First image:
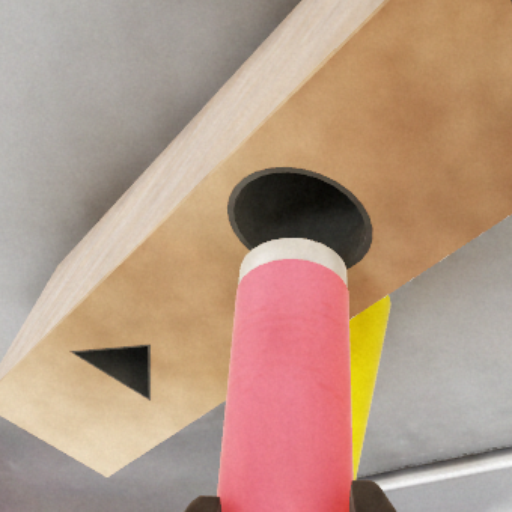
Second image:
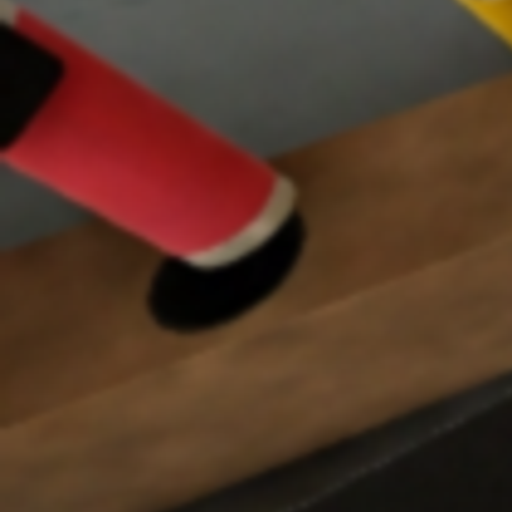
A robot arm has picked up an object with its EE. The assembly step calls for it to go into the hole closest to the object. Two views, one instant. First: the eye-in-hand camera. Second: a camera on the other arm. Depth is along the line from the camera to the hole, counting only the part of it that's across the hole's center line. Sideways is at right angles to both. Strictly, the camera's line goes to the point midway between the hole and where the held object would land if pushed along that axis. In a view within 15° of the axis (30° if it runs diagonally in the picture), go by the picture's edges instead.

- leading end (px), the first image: [293, 272]
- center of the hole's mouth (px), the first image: [298, 223]
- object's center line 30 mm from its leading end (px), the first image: [287, 444]
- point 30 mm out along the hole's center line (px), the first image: [247, 380]
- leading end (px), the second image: [244, 223]
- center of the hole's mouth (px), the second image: [228, 264]
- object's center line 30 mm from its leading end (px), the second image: [91, 131]
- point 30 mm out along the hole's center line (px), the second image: [90, 194]
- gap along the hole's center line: 5 mm
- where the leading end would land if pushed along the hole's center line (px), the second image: [263, 233]
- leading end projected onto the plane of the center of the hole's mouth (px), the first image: [299, 251]
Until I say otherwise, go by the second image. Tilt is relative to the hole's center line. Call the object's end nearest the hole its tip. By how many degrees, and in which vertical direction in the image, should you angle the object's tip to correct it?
2° up
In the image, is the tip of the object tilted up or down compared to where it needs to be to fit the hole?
down
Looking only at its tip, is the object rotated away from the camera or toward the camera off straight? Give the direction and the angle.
Toward the camera, 12°
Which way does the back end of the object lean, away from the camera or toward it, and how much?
Away from the camera, 12 degrees.
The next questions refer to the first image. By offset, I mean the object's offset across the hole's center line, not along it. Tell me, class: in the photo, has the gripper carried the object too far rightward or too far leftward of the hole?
It has carried it too far rightward.
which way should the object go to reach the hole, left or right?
left
